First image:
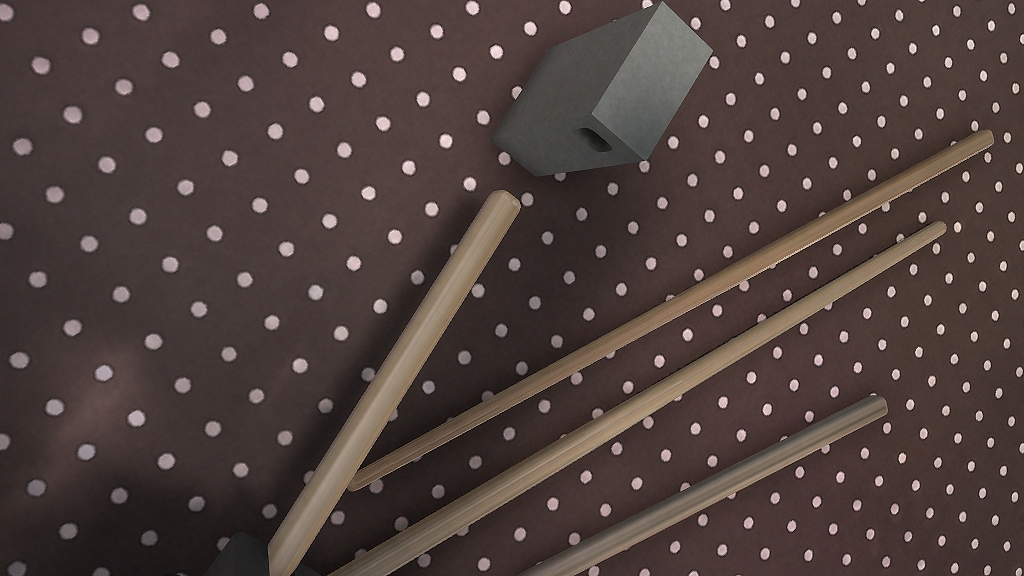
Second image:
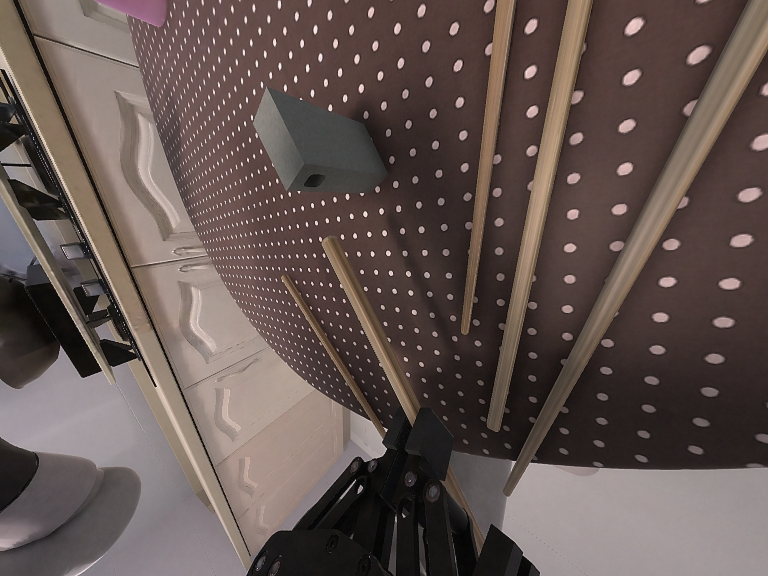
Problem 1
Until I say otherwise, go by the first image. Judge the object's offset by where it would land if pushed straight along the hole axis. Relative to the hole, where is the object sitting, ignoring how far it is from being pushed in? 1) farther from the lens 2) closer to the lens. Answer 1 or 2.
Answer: 2
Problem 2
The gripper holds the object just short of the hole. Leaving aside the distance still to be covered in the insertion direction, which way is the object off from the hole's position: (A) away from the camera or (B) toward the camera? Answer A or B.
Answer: B
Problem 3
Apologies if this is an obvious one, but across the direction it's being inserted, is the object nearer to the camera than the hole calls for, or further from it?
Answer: nearer
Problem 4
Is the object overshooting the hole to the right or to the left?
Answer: left
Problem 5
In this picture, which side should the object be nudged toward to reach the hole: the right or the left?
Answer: It should be nudged toward the right.
